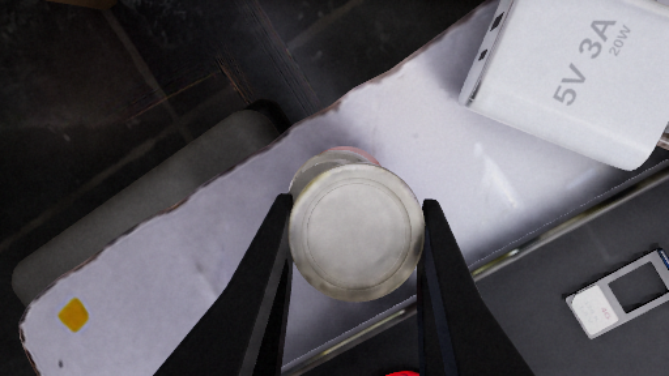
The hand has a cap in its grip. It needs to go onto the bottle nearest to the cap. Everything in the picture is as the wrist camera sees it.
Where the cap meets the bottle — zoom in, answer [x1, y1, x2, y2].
[240, 130, 460, 350]
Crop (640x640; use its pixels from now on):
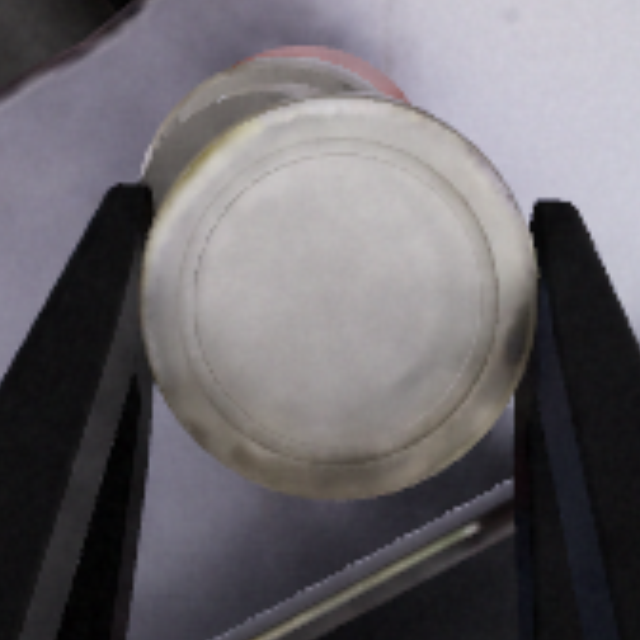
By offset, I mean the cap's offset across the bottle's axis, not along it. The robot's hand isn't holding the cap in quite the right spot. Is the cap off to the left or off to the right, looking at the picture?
It's off to the right.
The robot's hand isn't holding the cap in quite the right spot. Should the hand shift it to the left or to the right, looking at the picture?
It should shift it to the left.
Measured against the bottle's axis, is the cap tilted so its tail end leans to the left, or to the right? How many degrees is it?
Right, 4°
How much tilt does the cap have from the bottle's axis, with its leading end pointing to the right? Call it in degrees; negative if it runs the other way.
-4
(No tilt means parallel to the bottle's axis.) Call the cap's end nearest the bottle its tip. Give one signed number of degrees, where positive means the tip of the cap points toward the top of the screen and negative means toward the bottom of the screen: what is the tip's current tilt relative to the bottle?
-4
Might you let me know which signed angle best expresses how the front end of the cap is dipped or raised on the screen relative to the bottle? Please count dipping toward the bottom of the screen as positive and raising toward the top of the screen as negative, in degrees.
+4°
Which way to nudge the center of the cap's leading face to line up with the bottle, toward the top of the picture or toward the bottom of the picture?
Up
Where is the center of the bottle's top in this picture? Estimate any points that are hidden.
[267, 231]
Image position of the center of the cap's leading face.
[338, 279]
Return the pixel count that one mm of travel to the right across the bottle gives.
11.4
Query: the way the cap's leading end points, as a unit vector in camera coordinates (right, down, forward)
[0.06, -0.10, 0.99]
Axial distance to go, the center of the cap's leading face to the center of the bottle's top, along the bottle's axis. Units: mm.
Hard to tell from nearly end-on: roughly 0 to 12 mm. A side view would help.
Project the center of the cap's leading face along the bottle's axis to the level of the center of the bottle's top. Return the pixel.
[342, 269]
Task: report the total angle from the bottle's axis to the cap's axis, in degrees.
5°
